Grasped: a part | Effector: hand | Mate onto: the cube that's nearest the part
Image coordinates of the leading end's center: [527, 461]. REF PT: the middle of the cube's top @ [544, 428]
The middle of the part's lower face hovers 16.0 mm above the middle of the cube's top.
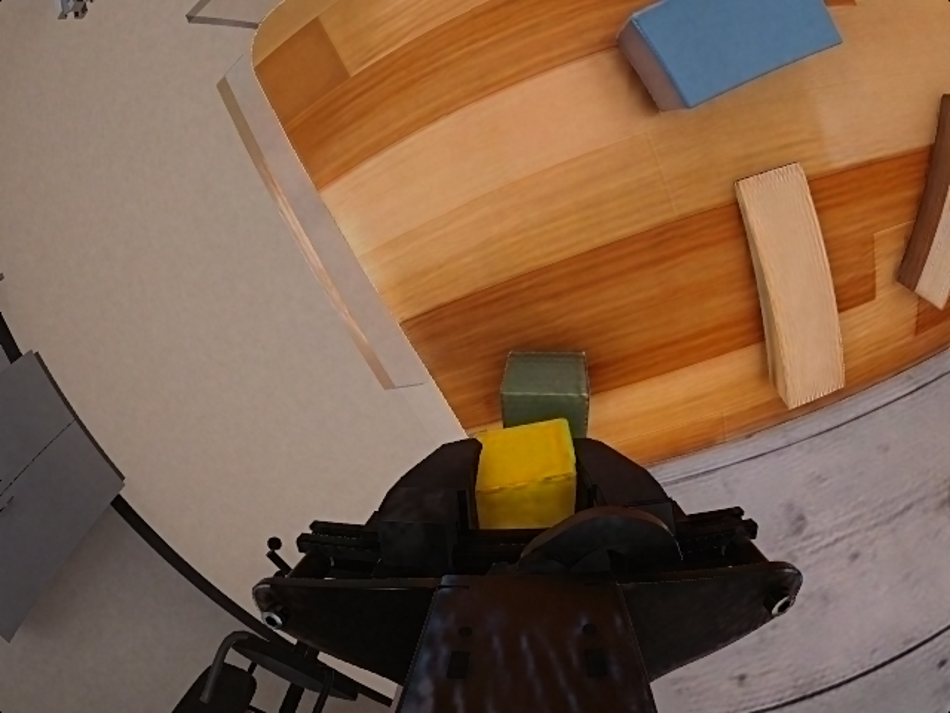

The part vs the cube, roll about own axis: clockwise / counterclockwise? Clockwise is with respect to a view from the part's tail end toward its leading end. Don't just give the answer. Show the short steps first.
Across its leading end, its midline runs from [484, 469] to [572, 453]
Matched to the cube, that would run from [482, 463] to [572, 459]
So it's rolled about 9° counterclockwise
=> counterclockwise
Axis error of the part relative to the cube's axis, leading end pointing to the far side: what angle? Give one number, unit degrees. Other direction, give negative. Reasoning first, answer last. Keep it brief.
Leading end at [527, 461]
20 mm back along its center line: [529, 503]
If it were straight, that would be at [522, 510]
The difference has a component of 7.0 px to the near side
At about 2.16 px/mm, that's 7.0 / 2.16 = 3.2 mm
Its tail end leans asin(3.2 / 20) = 9° that way, so its leading end points to the far side
=> 9
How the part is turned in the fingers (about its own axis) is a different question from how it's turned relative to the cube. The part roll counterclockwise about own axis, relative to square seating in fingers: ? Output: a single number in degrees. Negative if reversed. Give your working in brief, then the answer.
Across its leading end, its midline runs from [484, 469] to [572, 453]
Square in the fingers, that would run from [482, 463] to [572, 459]
So it's rolled about 9° counterclockwise
=> 9
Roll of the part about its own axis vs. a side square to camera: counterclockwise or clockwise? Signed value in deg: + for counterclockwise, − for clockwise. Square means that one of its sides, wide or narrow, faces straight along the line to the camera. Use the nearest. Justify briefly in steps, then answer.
Across its leading end, its midline runs from [484, 469] to [572, 453]
Square to the camera, that would run from [483, 464] to [572, 458]
So it's rolled about 8° counterclockwise
=> 8
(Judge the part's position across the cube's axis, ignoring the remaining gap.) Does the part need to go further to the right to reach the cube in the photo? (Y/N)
Y
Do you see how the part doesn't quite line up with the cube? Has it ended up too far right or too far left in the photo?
It's ended up too far left.
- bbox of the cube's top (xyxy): [498, 393, 590, 459]
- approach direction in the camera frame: [0.17, -0.51, 0.84]
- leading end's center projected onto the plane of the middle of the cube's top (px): [531, 429]
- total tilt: 11°
